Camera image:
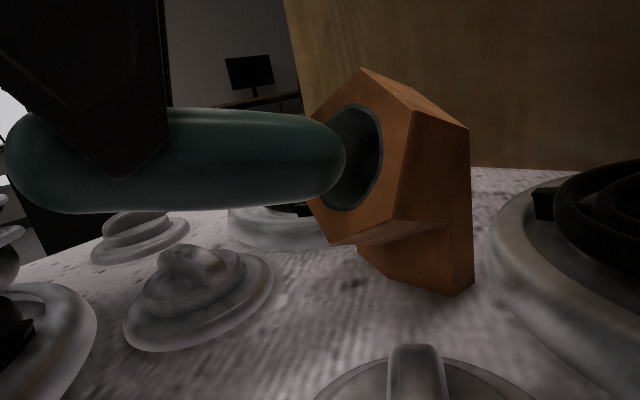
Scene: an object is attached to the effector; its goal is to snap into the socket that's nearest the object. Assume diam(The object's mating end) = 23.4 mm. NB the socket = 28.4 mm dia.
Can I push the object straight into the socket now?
No. Swing the object's back end 9° toward the top of the picture and 7° toward the viewer, pivoting on its leading end. Then guide it straight in.
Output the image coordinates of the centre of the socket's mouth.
(343, 158)
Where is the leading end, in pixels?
(341, 158)
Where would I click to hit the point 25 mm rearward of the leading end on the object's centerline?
(255, 158)
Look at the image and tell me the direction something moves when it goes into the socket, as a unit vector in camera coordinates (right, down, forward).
[0.82, 0.08, 0.57]
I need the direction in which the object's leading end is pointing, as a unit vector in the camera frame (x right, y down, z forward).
[0.90, -0.06, 0.44]
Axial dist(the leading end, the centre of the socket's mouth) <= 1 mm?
yes
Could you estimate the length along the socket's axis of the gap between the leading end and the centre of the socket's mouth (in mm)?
1
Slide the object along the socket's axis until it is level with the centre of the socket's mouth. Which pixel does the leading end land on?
(343, 158)
